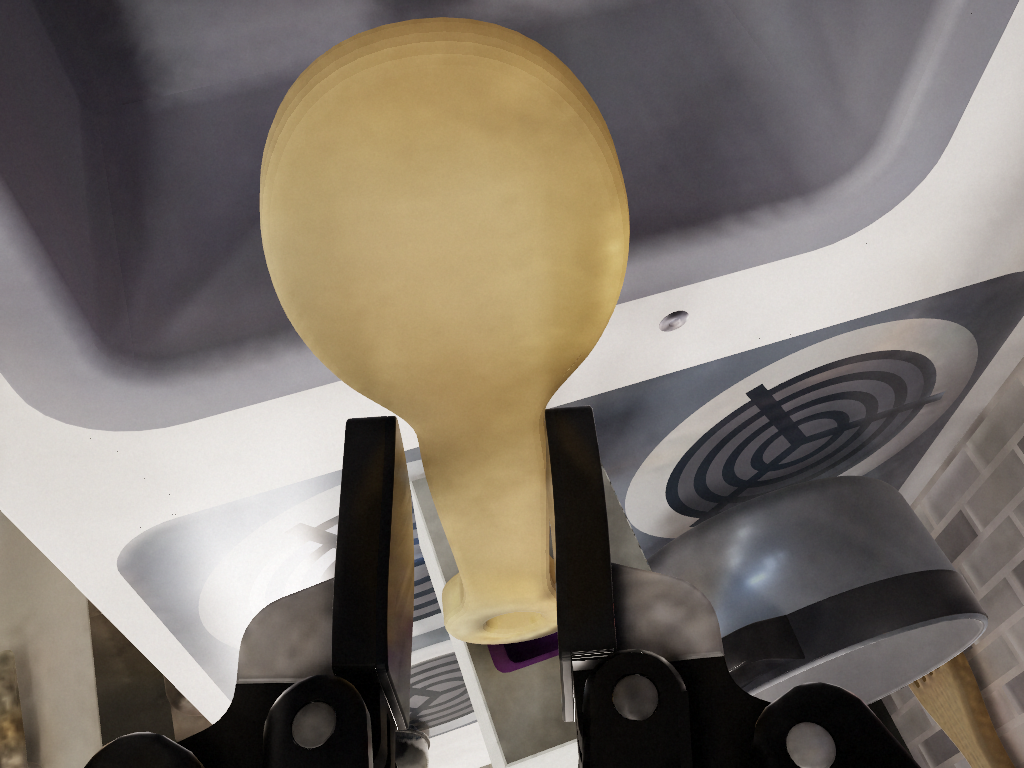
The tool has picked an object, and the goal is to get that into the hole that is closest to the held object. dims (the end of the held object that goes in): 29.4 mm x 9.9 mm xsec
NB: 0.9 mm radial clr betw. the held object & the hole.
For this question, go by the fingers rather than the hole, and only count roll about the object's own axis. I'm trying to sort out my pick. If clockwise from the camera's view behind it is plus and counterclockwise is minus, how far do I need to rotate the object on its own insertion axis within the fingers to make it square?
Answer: 4°
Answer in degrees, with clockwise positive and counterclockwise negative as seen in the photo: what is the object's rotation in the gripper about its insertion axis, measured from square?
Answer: -4°
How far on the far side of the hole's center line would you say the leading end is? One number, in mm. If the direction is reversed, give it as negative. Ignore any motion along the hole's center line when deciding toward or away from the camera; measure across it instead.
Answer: -3
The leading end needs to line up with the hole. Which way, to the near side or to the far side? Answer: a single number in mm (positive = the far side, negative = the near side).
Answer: 3
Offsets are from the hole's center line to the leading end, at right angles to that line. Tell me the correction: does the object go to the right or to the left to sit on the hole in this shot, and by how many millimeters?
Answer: To the right, 12 millimeters
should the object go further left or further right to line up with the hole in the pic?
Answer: further right
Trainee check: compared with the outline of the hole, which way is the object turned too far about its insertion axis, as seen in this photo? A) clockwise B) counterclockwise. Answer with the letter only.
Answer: A
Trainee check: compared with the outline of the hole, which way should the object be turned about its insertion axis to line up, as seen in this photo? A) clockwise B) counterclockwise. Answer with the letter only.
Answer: B
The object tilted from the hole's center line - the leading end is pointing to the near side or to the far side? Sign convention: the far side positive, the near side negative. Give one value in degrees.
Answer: 1
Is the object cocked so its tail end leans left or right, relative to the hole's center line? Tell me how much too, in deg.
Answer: Left, 4 deg
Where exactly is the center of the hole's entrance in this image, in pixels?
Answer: [566, 619]
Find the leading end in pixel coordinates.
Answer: [515, 624]
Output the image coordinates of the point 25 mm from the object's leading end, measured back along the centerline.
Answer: [508, 583]
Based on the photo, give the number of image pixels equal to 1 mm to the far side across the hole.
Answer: 4.2
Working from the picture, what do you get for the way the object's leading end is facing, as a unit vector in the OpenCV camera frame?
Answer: [0.05, 0.54, 0.84]
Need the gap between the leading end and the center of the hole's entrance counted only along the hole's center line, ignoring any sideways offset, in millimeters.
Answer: 2 mm
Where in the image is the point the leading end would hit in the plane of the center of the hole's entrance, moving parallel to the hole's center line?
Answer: [514, 627]
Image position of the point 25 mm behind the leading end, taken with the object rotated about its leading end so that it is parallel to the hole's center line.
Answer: [516, 581]
